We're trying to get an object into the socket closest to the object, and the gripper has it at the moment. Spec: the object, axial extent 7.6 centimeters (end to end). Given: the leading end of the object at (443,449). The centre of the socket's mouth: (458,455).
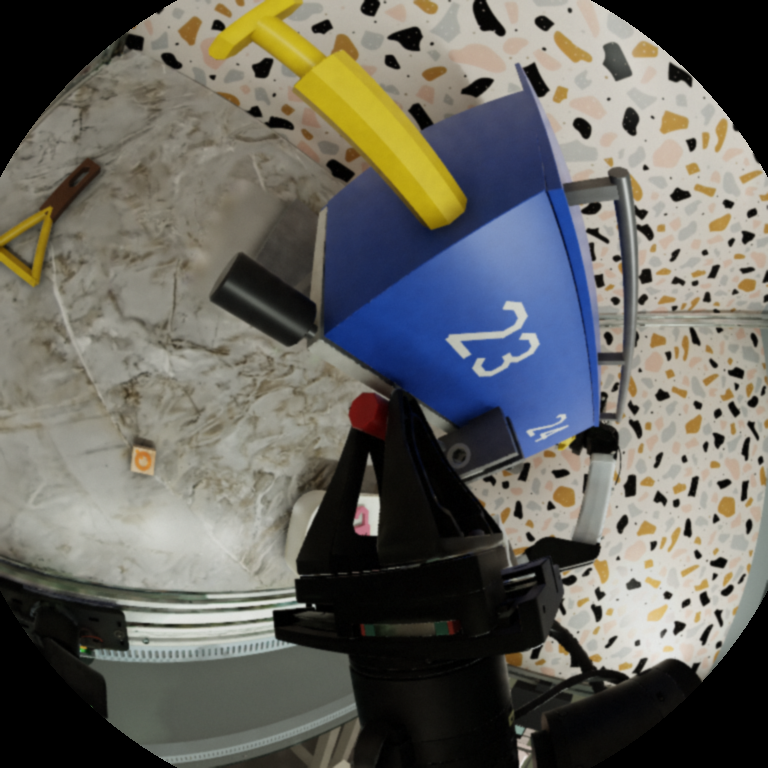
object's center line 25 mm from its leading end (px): (423,439)
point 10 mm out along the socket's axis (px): (451,452)
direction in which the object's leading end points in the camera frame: [0.60, 0.38, 0.70]
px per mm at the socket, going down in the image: 1.6
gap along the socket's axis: 6 mm
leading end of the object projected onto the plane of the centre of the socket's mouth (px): (448,451)
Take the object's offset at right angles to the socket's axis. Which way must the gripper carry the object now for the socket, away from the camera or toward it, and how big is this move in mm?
Toward the camera, 8 mm.
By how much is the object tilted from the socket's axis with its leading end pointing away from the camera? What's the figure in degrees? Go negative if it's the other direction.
1
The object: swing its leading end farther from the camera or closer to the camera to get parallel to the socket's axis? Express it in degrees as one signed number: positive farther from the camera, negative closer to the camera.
-1
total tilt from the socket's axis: 1 degree
